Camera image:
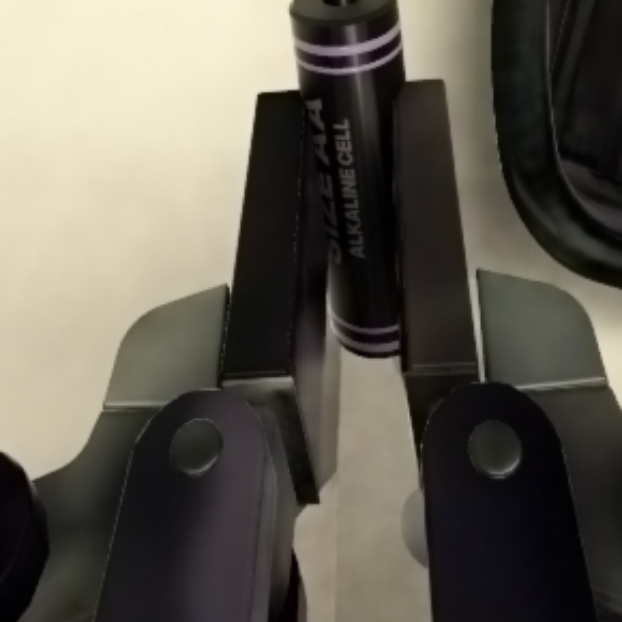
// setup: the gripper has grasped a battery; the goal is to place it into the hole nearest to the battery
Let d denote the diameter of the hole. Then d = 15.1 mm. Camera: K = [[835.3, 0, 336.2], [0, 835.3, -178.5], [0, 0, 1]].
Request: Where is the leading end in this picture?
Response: (381, 320)
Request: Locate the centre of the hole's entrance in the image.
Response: (451, 524)
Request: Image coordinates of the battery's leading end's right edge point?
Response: (431, 317)
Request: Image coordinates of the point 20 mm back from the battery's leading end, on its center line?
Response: (365, 196)
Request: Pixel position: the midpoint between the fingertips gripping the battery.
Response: (359, 143)
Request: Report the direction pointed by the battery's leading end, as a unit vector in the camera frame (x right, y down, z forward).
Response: [0.12, 0.97, 0.21]
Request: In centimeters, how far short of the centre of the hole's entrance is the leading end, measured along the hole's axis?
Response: 3.34 cm
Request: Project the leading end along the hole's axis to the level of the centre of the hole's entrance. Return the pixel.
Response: (394, 528)
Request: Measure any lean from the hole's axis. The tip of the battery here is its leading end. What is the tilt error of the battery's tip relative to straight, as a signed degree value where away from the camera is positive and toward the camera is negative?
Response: +5°
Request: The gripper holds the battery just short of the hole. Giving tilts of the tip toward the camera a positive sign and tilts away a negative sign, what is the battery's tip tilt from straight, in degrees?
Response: -5°
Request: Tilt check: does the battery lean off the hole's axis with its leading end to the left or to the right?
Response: right
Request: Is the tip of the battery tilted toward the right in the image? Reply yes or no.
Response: yes
